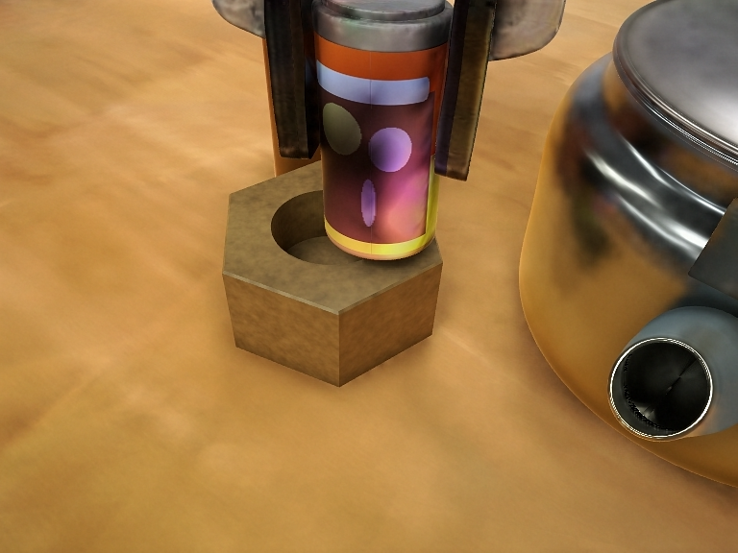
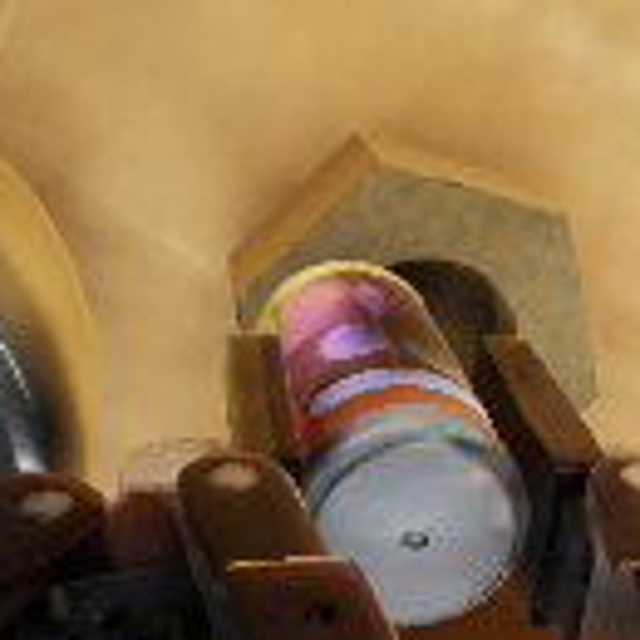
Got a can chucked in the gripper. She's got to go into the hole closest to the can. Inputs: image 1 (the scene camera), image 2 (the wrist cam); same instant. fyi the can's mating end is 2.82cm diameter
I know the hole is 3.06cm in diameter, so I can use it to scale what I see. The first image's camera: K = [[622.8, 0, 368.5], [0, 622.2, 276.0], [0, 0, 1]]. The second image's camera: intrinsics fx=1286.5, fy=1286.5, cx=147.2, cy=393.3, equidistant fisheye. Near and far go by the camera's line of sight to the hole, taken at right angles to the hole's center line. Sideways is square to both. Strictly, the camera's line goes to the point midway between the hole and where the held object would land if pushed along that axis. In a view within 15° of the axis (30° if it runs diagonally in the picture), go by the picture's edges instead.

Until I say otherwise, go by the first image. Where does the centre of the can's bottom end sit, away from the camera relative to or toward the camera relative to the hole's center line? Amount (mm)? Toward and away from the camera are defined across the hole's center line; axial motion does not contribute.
Toward, 4 mm

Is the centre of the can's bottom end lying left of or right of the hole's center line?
Right

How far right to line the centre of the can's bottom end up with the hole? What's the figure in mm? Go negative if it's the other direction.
-12

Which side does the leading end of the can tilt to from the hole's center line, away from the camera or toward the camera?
Toward

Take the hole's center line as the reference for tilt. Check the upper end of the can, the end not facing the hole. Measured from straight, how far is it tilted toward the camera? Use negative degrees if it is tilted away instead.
-5°
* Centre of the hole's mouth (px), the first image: (330, 224)
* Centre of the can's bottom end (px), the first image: (379, 230)
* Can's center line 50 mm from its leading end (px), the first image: (391, 25)
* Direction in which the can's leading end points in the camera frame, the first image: [-0.04, 0.78, 0.63]
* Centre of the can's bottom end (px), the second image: (342, 342)
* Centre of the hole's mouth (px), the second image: (424, 351)
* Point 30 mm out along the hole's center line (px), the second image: (462, 425)
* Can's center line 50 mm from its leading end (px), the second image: (392, 515)
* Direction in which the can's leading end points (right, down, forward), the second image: [0.02, -0.44, 0.90]
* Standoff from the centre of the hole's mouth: 2 mm
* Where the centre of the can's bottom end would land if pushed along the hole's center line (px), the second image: (341, 337)
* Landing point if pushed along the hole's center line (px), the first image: (379, 237)
